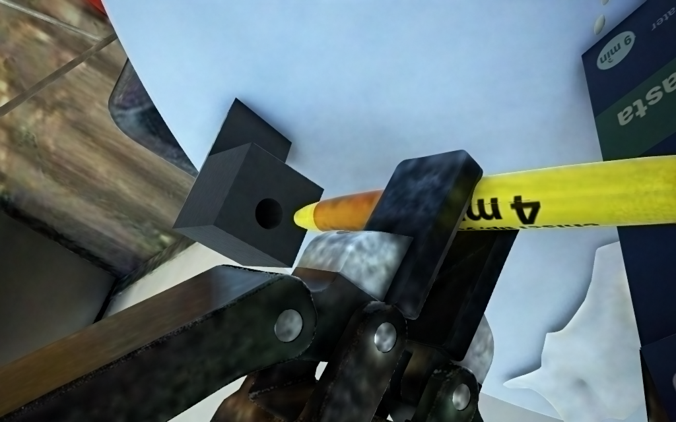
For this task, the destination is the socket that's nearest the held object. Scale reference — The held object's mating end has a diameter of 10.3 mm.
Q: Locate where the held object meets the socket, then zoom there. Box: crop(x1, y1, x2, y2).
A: crop(230, 180, 380, 330)
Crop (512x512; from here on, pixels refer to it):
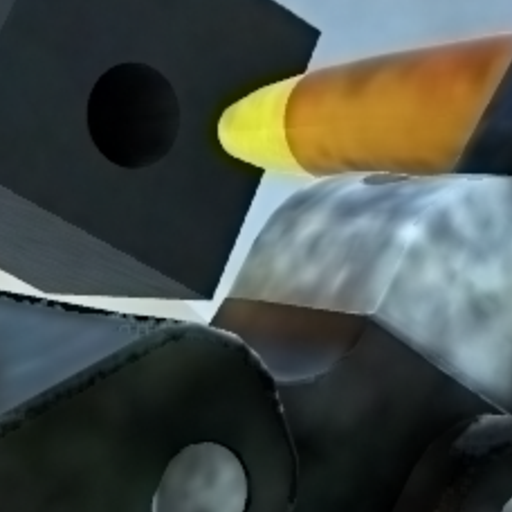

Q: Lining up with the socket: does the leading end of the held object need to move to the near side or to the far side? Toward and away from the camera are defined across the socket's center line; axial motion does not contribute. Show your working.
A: Leading end at [238, 130], socket at [134, 115]
Gap along the axis ≈ 23.1 mm
Pushed straight in, it lands at [119, 141]
Its miss has a component of 17.1 px to the near side
Scale that way ≈ 8.42 px/mm
Offset = 17.1 / 8.42 = 2.0 mm
Answer: far side

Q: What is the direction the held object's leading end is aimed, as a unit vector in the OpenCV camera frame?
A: [-0.59, 0.06, 0.80]

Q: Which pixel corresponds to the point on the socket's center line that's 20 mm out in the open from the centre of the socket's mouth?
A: [236, 104]

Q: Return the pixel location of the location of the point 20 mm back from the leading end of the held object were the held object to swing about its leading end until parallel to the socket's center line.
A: [363, 119]
